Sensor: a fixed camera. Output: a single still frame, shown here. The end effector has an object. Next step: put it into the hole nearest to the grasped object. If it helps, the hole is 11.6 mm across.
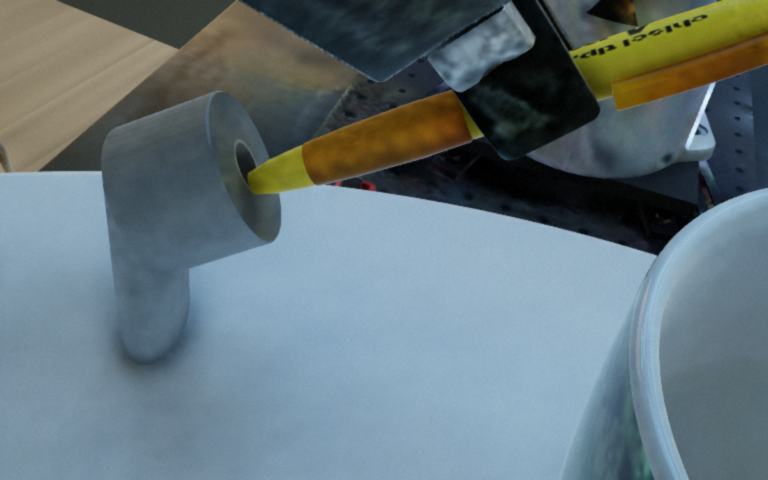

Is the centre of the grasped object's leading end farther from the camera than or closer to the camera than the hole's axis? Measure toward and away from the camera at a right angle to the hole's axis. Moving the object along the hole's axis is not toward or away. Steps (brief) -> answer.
Leading end at (250, 184), hole at (247, 166)
Gap along the axis ≈ 1.4 mm
Pushed straight in, it lands at (245, 185)
Its miss has a component of 8.7 px closer to the camera
Scale that way ≈ 1.46 px/mm
Offset = 8.7 / 1.46 = 6.0 mm
Final answer: closer
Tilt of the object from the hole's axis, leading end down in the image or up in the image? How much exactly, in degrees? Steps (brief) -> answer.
Leading end at (250, 184)
50 mm back along its center line: (463, 115)
If it were straight, that would be at (462, 113)
The difference has a component of 2.1 px down in the image
At about 4.73 px/mm, that's 2.1 / 4.73 = 0.4 mm
Its tail end leans asin(0.4 / 50) = 0° that way
Final answer: 0 degrees
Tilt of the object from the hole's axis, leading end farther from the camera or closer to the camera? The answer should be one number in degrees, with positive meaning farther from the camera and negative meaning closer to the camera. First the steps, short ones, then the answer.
If it were straight, the object would be seen about 71° from end-on
It's seen about 70° from end-on
Its tail end leans 71 - 70 = 1° closer to the camera, so its leading end points farther from the camera
Final answer: 1
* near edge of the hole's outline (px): (239, 169)
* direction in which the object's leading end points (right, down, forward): [-0.94, 0.28, 0.21]
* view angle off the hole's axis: 71 degrees
